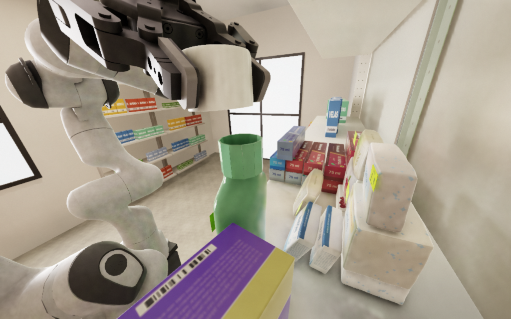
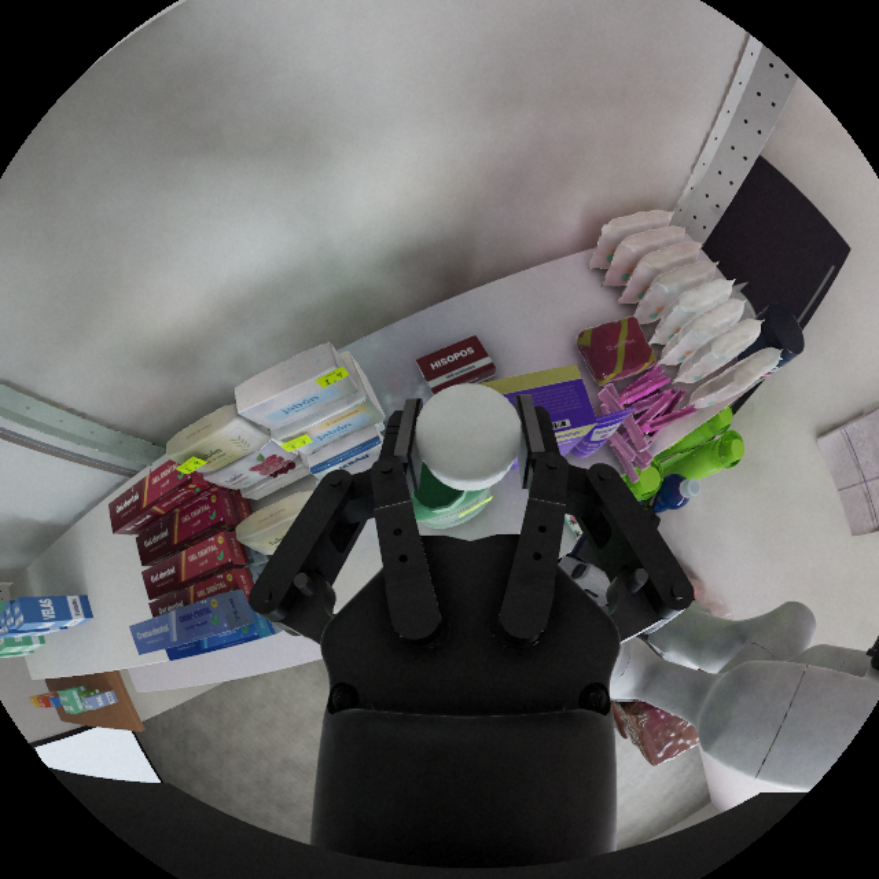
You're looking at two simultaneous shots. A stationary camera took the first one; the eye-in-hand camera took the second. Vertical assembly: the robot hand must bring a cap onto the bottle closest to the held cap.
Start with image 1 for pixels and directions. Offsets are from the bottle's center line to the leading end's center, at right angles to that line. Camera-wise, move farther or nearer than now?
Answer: Farther

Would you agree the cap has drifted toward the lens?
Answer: Yes

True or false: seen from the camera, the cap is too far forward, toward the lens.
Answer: True

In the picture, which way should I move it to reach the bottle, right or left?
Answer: right

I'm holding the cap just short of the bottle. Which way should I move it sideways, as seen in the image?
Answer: Right.
